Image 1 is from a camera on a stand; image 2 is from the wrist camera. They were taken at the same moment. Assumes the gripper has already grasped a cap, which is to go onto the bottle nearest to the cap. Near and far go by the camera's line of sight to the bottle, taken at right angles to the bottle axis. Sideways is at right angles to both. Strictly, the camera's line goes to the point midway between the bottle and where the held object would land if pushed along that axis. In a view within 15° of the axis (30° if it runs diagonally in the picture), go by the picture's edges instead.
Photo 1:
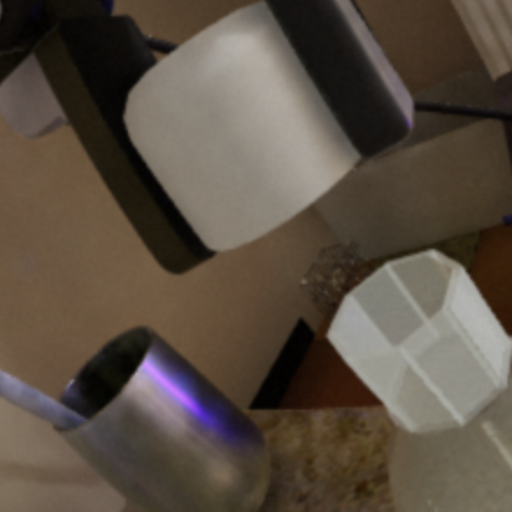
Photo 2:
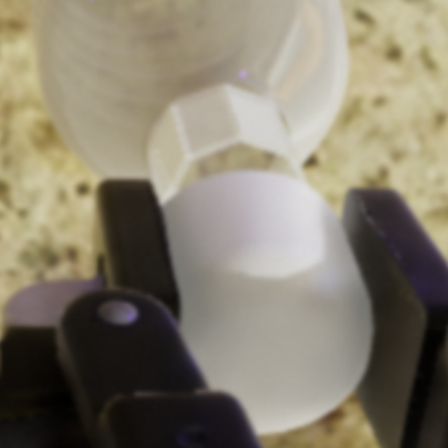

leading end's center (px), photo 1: (288, 184)
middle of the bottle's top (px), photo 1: (391, 302)
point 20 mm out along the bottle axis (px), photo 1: (315, 196)
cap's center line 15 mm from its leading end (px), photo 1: (227, 94)
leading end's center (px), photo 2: (239, 262)
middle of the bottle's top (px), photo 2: (236, 202)
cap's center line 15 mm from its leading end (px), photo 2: (257, 324)
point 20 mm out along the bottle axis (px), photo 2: (259, 272)
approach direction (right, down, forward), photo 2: [0.00, -0.53, 0.85]
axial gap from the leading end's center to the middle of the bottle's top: 22.4 mm
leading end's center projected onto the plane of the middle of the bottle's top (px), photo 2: (216, 183)
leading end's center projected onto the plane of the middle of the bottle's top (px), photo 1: (371, 299)

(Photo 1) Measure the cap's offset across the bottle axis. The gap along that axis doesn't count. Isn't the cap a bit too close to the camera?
No

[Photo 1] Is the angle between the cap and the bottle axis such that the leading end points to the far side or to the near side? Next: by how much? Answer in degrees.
near side, 1°

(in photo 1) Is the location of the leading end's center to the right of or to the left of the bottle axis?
left
